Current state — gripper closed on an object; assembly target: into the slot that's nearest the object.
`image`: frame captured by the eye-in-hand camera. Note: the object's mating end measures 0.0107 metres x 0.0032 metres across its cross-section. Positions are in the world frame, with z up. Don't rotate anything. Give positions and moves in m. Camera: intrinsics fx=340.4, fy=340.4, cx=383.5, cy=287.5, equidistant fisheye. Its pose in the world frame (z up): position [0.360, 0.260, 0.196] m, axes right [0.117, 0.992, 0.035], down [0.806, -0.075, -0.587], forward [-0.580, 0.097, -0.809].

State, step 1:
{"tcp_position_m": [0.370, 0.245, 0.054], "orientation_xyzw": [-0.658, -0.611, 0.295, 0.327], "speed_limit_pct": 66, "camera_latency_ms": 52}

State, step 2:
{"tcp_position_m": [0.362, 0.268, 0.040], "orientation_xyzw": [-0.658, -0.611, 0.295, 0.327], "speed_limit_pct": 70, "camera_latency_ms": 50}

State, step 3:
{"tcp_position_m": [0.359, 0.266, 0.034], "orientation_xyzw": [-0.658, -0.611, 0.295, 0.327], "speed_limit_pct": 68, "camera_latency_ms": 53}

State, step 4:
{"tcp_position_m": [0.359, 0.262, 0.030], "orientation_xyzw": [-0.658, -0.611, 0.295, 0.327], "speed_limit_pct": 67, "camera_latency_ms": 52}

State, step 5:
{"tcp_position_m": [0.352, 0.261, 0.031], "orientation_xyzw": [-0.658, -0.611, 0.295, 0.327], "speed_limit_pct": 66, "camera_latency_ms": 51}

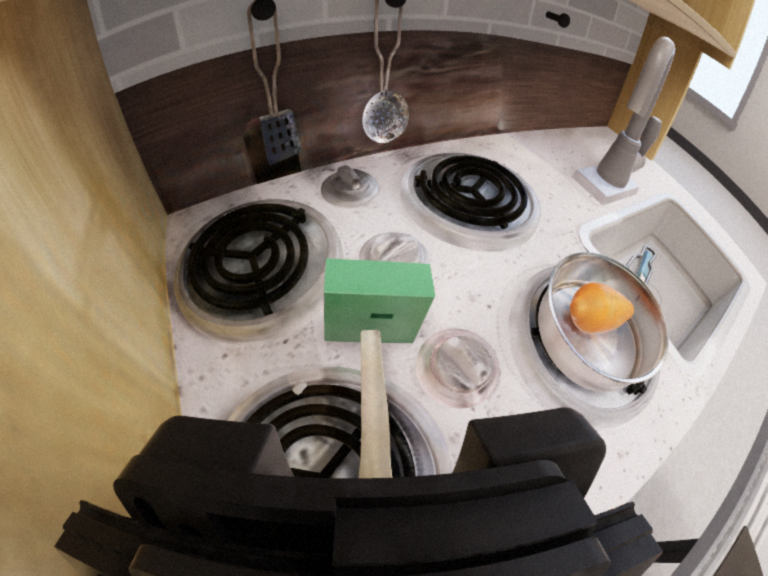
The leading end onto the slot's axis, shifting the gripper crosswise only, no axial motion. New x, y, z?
[0.352, 0.268, 0.030]
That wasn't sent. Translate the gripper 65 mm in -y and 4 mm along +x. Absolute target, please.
[0.356, 0.196, 0.031]
